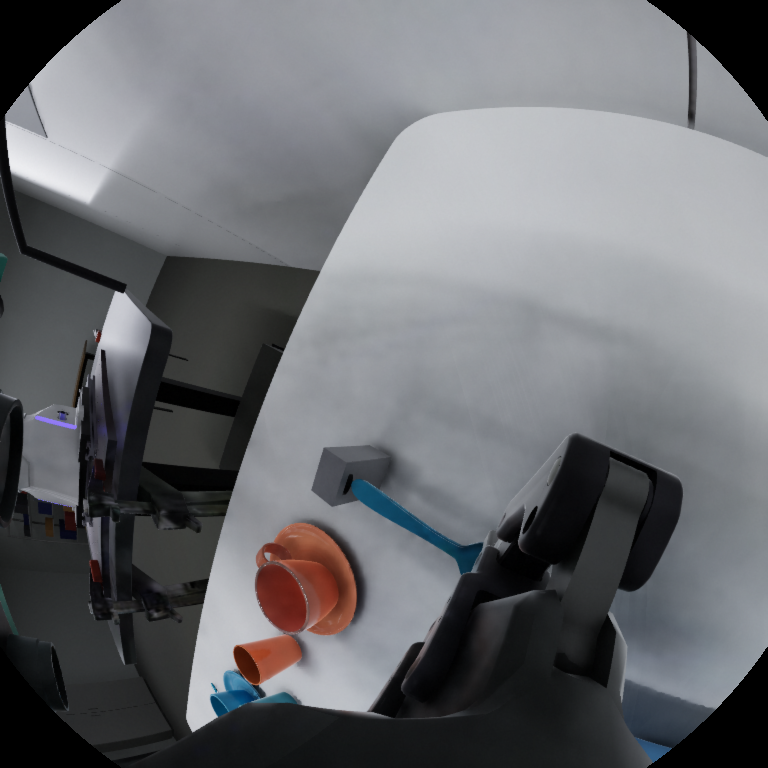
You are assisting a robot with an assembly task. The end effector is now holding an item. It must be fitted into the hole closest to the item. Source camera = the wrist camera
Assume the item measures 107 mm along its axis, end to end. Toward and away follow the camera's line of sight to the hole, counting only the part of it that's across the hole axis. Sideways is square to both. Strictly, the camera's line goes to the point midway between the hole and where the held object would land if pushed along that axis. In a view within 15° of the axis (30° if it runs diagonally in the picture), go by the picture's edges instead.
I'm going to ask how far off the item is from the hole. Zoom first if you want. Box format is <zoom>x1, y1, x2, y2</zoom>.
<zoom>330, 440, 430, 540</zoom>
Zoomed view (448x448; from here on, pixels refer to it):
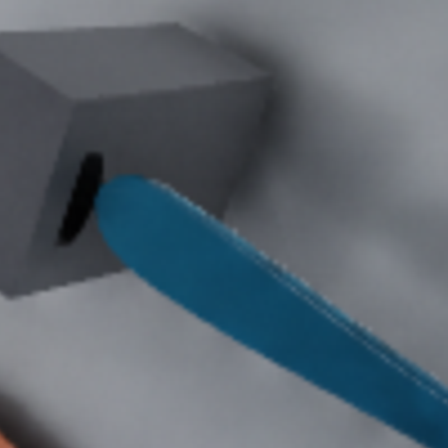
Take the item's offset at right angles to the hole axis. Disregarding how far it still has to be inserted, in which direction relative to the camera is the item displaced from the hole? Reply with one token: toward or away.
toward
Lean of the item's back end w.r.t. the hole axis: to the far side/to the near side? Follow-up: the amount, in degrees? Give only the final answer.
Far side, 1°
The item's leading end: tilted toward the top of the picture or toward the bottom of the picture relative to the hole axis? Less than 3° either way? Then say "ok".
ok
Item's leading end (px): (102, 194)
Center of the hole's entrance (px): (83, 199)
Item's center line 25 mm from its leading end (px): (251, 291)
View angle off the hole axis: 58°
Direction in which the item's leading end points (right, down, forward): [-0.76, -0.31, 0.56]
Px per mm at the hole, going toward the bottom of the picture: 7.4
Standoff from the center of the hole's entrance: 3.6 mm
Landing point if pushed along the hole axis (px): (83, 181)
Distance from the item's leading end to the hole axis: 3.2 mm
